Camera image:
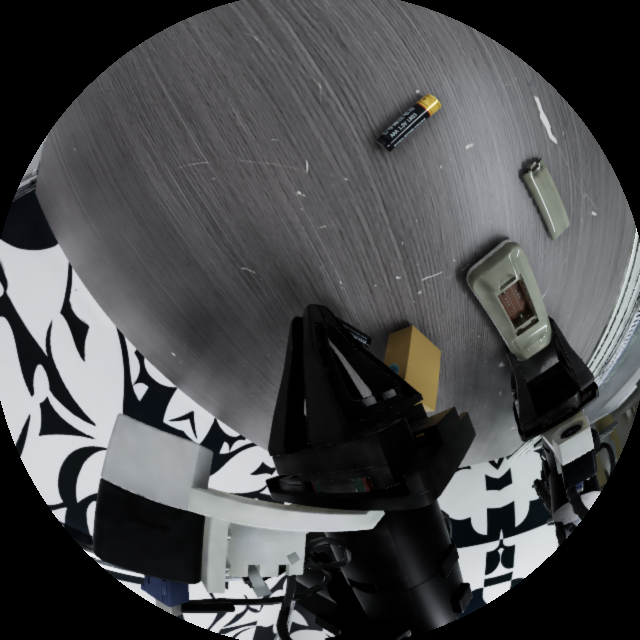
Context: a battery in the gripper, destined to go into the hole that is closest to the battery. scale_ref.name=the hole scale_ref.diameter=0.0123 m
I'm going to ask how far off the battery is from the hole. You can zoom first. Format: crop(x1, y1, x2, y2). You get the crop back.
crop(350, 300, 450, 400)
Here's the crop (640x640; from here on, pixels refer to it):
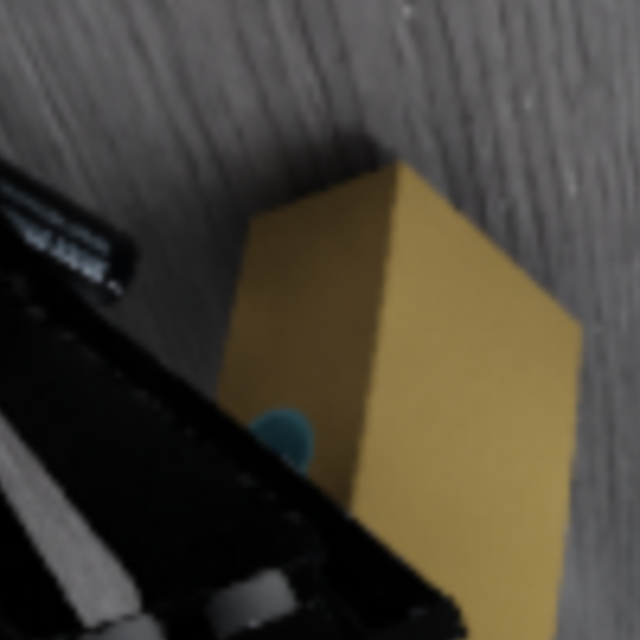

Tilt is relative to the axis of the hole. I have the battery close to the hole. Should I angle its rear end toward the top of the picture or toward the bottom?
Top

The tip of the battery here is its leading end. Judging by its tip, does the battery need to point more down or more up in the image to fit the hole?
down

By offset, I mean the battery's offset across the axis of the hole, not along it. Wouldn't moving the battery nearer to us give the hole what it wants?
Yes

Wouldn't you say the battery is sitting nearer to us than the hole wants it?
No

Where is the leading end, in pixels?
(109, 272)

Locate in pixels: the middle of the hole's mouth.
(265, 463)

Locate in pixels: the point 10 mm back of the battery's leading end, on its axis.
(45, 236)

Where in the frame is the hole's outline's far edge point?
(238, 443)

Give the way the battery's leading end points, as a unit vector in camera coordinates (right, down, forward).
[0.80, 0.45, 0.40]

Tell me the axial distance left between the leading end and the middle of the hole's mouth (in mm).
26.7

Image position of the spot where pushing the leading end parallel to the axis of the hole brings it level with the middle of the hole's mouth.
(261, 379)
